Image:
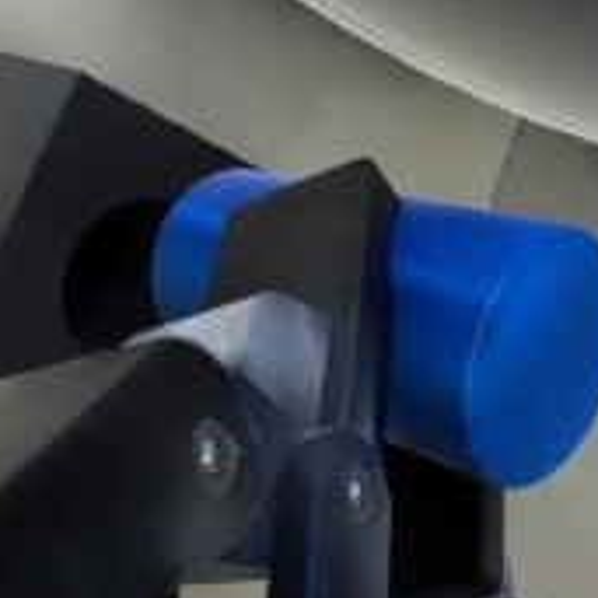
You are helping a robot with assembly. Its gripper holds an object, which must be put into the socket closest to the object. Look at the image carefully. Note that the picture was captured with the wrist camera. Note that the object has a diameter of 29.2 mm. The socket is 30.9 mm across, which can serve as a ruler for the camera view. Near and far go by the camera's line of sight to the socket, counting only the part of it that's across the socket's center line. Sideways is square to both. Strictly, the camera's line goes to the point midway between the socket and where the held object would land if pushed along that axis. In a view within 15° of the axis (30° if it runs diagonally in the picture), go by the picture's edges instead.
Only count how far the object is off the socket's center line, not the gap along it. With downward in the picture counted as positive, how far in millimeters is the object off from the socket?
-10 mm
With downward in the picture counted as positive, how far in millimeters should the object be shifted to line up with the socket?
+10 mm
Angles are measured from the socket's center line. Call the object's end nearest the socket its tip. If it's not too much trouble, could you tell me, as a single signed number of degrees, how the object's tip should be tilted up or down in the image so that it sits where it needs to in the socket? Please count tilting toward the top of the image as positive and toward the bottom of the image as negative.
+5°
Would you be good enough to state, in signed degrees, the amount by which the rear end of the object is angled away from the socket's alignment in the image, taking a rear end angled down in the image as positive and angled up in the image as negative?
-5°
